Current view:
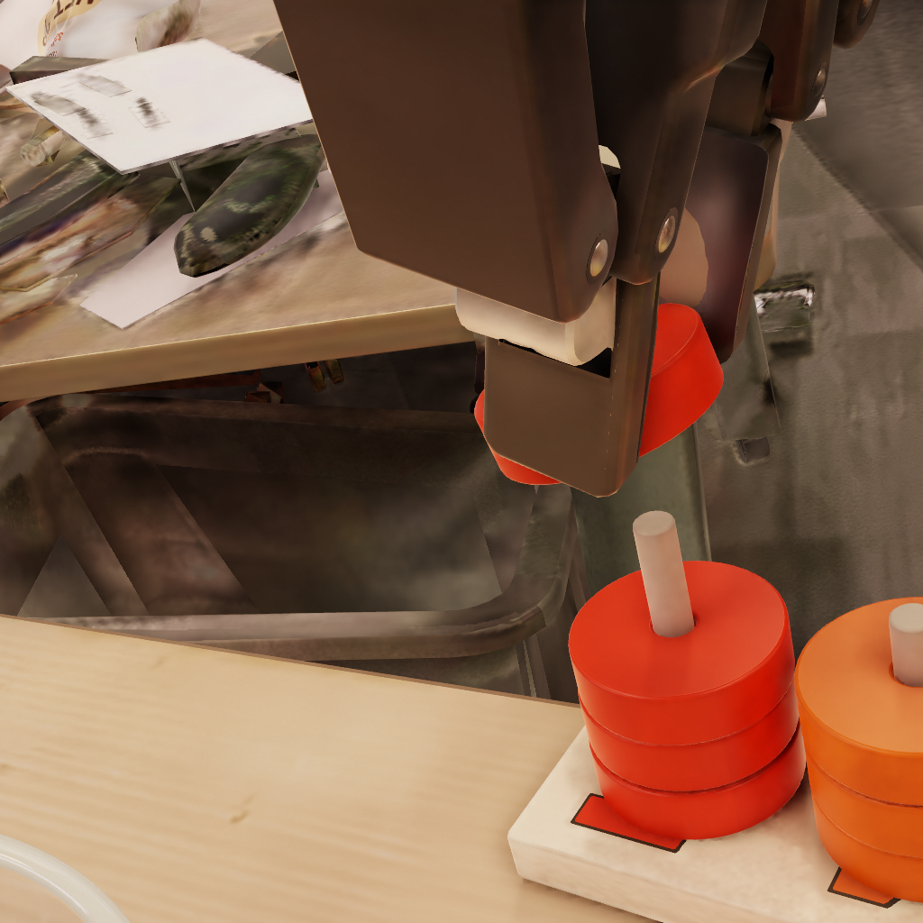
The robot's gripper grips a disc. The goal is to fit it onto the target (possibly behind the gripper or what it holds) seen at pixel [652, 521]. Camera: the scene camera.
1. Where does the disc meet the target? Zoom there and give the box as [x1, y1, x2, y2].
[410, 250, 780, 620]
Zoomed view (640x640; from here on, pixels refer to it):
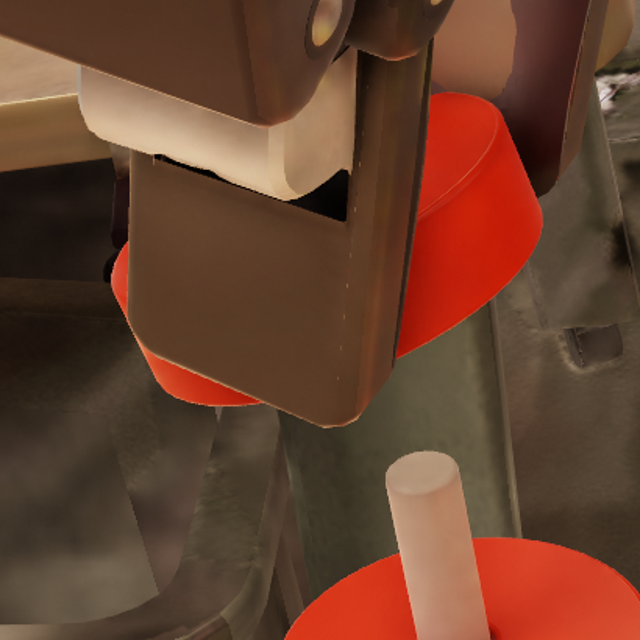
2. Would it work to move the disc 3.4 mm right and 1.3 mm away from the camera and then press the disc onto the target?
No. Tilt the disc's back end 12° right and 7° toward the camera, pivoting on its leading end. Then make that move, and guide it straight on.
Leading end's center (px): (346, 293)
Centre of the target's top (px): (420, 469)
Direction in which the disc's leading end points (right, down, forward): [0.42, 0.84, 0.35]
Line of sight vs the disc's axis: 68°
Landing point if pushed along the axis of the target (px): (386, 484)
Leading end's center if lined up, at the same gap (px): (382, 278)
